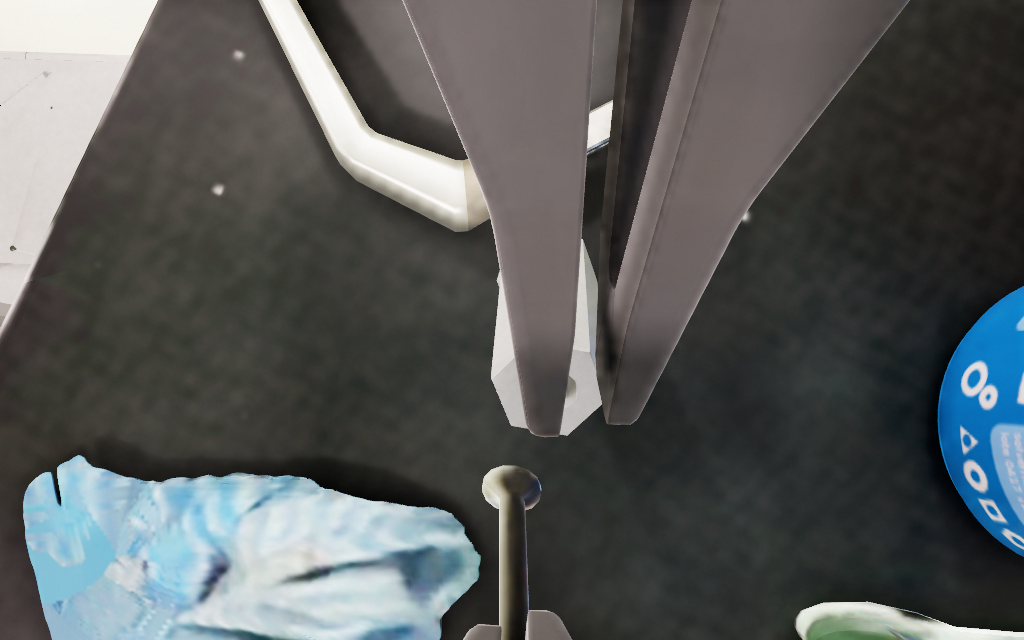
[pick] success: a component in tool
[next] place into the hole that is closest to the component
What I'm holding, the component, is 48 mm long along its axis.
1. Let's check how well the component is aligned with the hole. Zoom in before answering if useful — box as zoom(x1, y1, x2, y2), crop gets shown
zoom(360, 220, 740, 600)
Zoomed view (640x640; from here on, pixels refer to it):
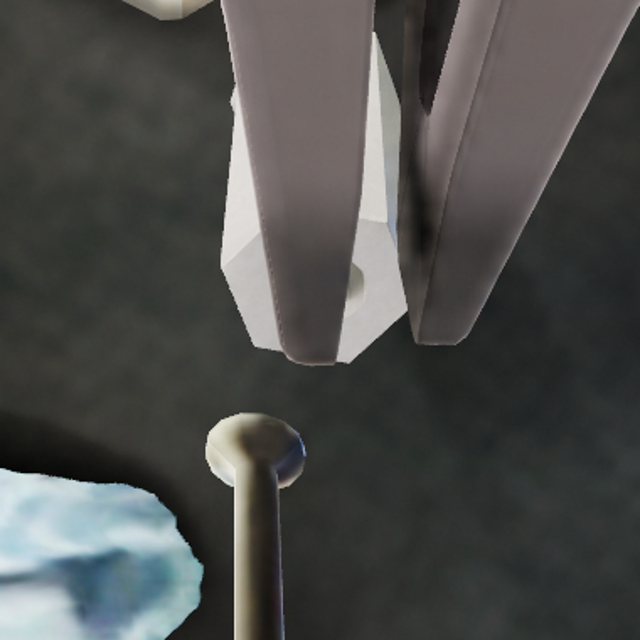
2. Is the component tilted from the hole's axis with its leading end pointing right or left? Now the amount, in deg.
0.6° left
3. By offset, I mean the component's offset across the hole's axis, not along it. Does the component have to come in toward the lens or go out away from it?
out
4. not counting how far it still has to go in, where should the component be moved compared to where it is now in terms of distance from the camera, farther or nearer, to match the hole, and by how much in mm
farther, 2.5 mm
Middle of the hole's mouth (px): (318, 286)
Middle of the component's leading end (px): (255, 446)
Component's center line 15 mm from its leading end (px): (250, 571)
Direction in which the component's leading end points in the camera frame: [0.02, -0.47, 0.88]
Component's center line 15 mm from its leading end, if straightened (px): (248, 573)
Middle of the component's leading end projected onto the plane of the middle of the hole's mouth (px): (265, 261)
